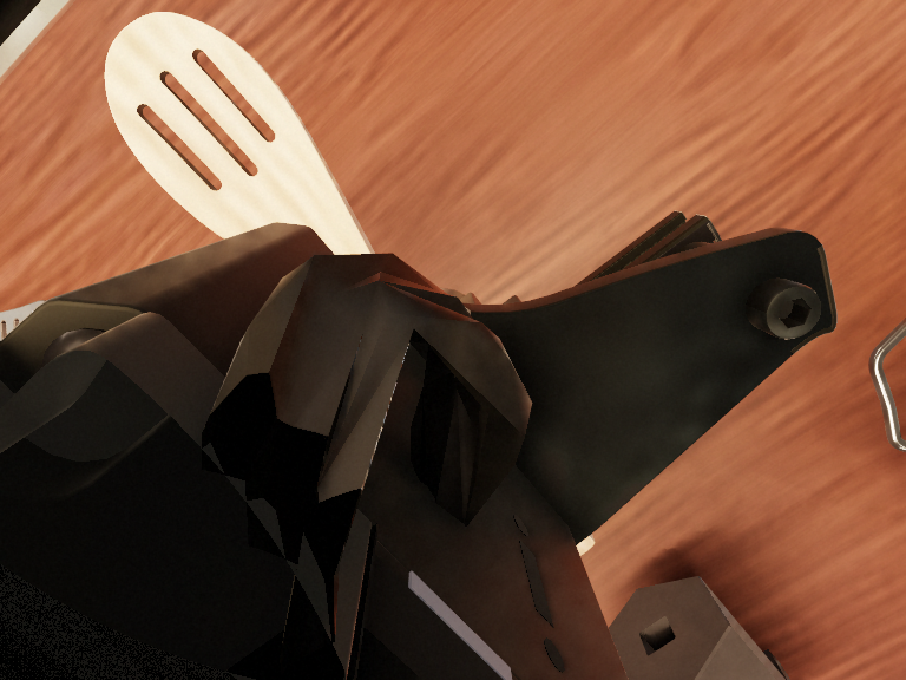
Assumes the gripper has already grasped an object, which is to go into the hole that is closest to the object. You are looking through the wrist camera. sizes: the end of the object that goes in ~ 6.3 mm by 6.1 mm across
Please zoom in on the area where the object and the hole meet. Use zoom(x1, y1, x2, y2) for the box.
zoom(520, 480, 720, 680)
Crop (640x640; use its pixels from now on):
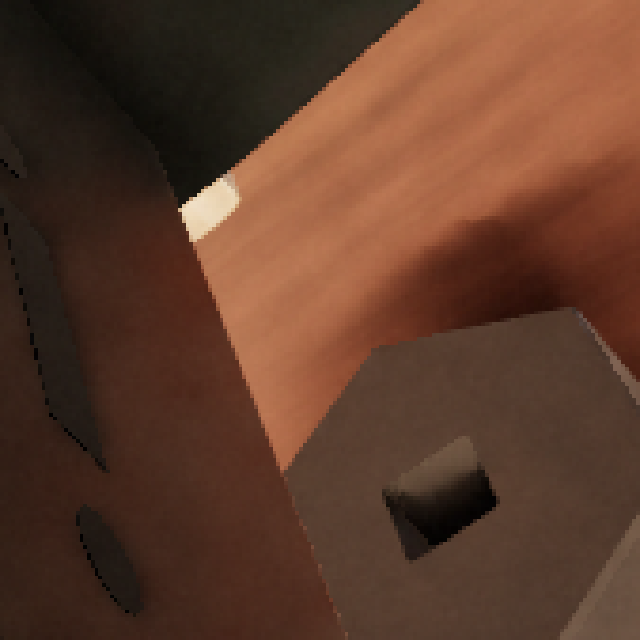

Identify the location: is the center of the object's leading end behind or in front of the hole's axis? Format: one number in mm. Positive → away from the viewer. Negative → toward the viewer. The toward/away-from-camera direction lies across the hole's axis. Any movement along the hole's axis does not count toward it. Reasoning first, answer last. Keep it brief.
Leading end at [204, 206], hole at [438, 497]
Gap along the axis ≈ 24.7 mm
Pushed straight in, it lands at [406, 443]
Its miss has a component of 60.4 px away from the viewer
Scale that way ≈ 9.62 px/mm
Offset = 60.4 / 9.62 = 6.3 mm
Final answer: 6.3

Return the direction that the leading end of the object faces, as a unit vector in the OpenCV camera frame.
[0.64, 0.74, 0.21]

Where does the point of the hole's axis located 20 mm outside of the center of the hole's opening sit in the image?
[266, 295]

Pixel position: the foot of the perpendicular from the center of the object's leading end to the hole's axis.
[225, 248]

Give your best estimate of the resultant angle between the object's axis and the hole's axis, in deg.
8
